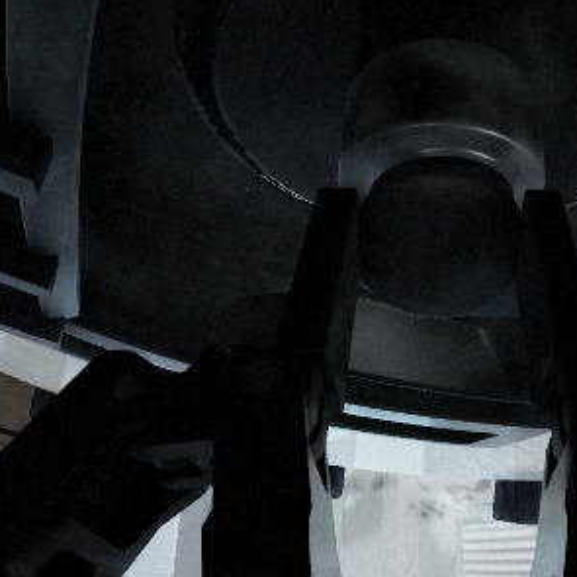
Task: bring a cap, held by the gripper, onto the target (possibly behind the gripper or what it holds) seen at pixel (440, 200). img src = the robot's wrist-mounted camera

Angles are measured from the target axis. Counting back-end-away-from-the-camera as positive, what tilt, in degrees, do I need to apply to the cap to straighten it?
27 degrees
